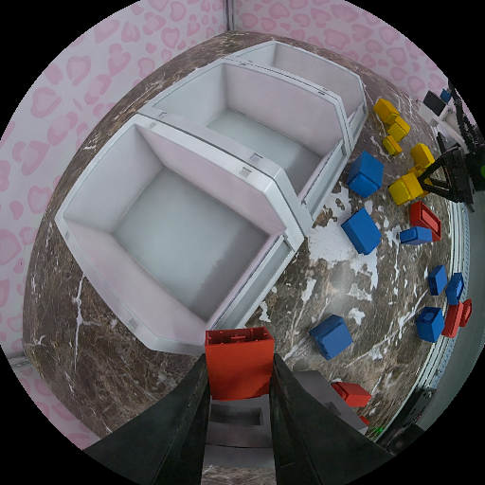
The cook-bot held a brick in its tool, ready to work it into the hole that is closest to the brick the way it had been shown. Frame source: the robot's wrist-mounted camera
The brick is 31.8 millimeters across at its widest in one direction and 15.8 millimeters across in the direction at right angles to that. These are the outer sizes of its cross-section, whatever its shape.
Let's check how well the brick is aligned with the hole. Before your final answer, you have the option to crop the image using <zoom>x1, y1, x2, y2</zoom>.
<zoom>160, 290, 320, 450</zoom>
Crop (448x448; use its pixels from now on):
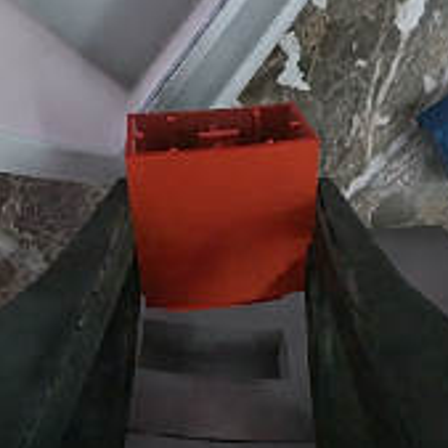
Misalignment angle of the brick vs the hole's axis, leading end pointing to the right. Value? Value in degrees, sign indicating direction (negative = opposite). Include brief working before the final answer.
Leading end at (223, 291)
30 mm back along its center line: (219, 187)
If it were straight, that would be at (237, 173)
The difference has a component of 15.7 px to the left
At about 5.35 px/mm, that's 15.7 / 5.35 = 2.9 mm
Its back end leans asin(2.9 / 30) = 6° that way, so its leading end points to the right
Answer: 6
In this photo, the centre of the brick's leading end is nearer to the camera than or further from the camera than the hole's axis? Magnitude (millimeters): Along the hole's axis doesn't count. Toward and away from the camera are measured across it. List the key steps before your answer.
Leading end at (223, 291), hole at (212, 350)
Gap along the axis ≈ 24.8 mm
Pushed straight in, it lands at (213, 365)
Its miss has a component of 14.8 px nearer to the camera
Scale that way ≈ 2.61 px/mm
Offset = 14.8 / 2.61 = 5.7 mm
Answer: nearer, 5.7 mm
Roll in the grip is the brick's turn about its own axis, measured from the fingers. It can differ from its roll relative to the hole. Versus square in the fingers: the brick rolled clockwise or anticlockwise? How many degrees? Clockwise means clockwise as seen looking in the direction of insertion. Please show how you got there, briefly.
Across its leading end, its midline runs from (159, 296) to (285, 282)
Square in the fingers, that would run from (159, 288) to (287, 289)
So it's rolled about 10° anticlockwise
Answer: anticlockwise, 10°
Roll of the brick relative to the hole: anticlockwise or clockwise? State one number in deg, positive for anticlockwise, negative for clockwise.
10
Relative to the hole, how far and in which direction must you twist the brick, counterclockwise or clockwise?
Twist it 10° clockwise.
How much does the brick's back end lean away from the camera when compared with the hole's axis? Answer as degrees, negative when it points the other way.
-11
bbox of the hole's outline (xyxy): [130, 318, 291, 379]
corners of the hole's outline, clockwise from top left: (143, 318), (284, 329), (291, 379), (130, 366)
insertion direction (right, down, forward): [-0.10, 0.98, -0.18]
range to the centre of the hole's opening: 13.9 cm
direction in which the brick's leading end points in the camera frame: [0.01, 1.00, 0.00]
